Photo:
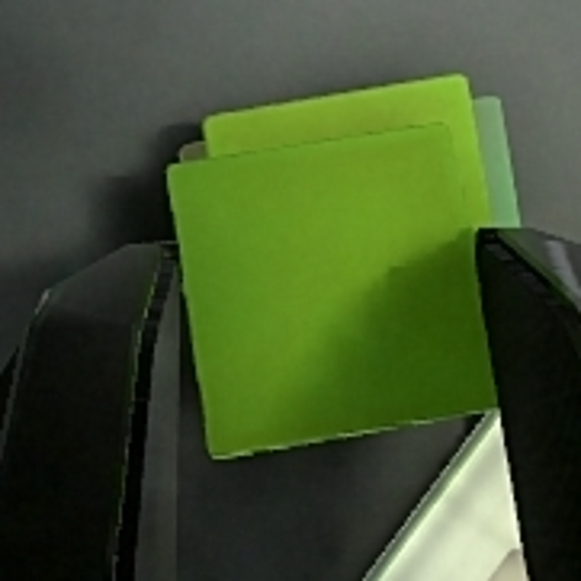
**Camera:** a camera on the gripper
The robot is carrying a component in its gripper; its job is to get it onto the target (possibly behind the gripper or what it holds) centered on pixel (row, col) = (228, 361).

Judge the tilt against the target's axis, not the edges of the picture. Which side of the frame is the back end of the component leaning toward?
Left
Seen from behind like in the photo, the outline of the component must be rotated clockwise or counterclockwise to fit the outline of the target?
counterclockwise
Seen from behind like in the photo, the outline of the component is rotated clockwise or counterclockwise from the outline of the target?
clockwise
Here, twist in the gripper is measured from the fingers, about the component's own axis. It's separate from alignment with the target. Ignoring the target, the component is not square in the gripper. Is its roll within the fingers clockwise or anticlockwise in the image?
Anticlockwise
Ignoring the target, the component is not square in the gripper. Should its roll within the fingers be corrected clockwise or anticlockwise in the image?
Clockwise
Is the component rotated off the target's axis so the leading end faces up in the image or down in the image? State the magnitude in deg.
down, 16°
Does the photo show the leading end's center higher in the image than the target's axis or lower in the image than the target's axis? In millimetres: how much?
lower, 5 mm
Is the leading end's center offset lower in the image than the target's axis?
yes
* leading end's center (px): (332, 289)
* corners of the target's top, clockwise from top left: (200, 116), (466, 70), (515, 337), (251, 392)
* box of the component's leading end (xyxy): [166, 132, 506, 461]
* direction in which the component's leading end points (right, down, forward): [-0.04, 0.32, 0.95]
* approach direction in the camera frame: [-0.15, 0.04, 0.99]
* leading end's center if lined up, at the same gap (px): (375, 229)
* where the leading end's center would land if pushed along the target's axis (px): (319, 285)
